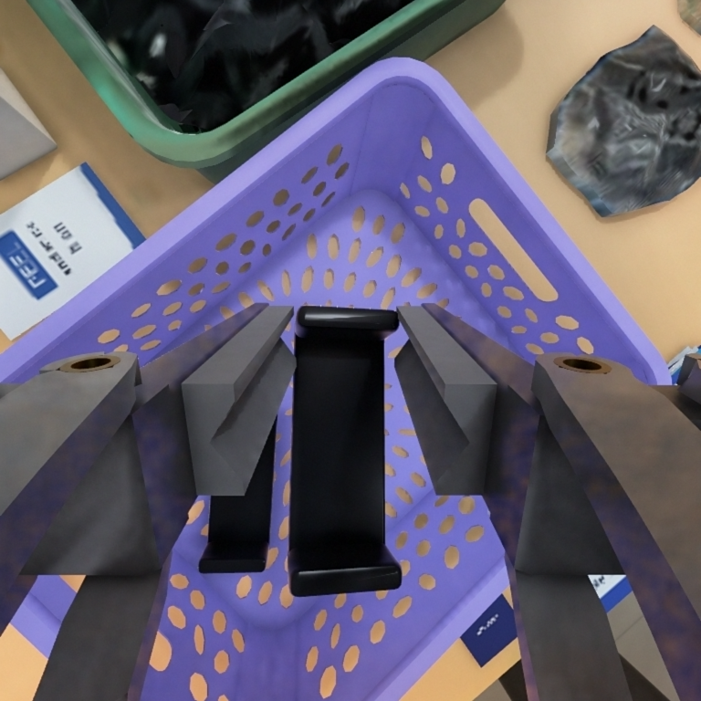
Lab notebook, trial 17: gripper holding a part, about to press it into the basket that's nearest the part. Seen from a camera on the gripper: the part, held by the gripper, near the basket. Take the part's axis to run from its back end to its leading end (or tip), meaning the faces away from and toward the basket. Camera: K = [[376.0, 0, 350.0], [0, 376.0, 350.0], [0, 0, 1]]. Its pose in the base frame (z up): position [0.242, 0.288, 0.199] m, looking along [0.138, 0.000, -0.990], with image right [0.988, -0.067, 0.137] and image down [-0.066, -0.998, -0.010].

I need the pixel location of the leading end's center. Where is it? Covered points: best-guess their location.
[337, 436]
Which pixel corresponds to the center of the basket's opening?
[334, 427]
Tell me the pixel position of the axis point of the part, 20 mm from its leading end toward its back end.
[348, 442]
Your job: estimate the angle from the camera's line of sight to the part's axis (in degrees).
9°
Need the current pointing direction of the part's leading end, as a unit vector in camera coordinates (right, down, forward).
[-0.18, 0.14, 0.97]
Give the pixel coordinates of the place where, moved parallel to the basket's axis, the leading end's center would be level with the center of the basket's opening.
[333, 428]
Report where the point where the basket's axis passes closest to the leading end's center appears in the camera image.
[338, 435]
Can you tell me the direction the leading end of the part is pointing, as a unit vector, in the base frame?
[-0.05, -0.13, -0.99]
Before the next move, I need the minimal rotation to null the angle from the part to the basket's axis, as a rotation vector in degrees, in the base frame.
[8, -3, 0]
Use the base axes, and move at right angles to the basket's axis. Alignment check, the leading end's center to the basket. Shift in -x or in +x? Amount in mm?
+x, 0.3 mm
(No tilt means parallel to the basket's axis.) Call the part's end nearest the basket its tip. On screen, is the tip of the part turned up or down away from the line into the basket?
down
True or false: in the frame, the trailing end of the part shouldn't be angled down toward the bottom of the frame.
False
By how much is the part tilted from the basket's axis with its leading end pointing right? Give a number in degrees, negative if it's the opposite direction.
-2
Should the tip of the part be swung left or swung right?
It should be swung right.
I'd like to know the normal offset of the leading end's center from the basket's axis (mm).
0.5 mm
